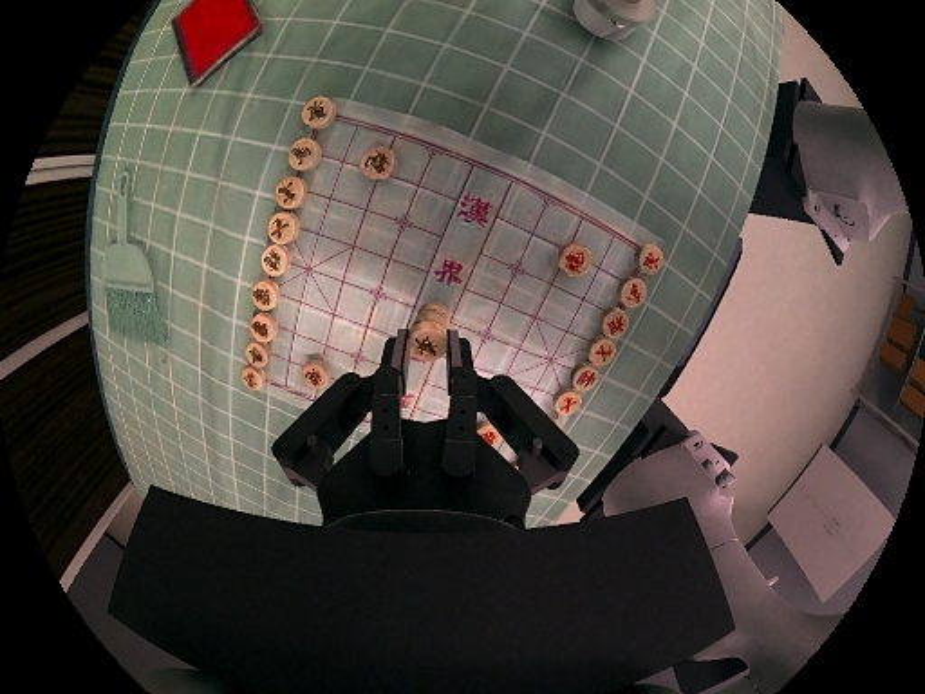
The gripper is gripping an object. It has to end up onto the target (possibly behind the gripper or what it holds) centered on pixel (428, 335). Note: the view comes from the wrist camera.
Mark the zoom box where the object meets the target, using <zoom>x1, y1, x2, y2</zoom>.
<zoom>360, 250, 550, 440</zoom>
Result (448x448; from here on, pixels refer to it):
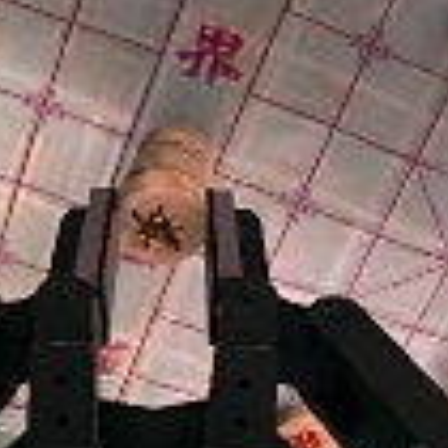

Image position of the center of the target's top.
(162, 204)

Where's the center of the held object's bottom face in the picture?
(162, 207)

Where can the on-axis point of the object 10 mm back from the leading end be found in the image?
(161, 229)

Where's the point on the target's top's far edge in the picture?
(154, 244)

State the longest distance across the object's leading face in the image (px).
93 px

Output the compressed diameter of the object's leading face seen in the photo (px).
76 px

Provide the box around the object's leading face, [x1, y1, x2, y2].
[115, 167, 208, 243]

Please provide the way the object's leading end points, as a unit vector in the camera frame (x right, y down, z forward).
[-0.06, -0.60, 0.80]

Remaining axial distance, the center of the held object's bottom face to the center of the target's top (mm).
Hard to tell at this size: roughly 0 to 16 mm. A closer look would help.

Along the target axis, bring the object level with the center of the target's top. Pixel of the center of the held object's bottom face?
(163, 198)

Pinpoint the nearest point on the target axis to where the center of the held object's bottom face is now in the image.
(160, 212)
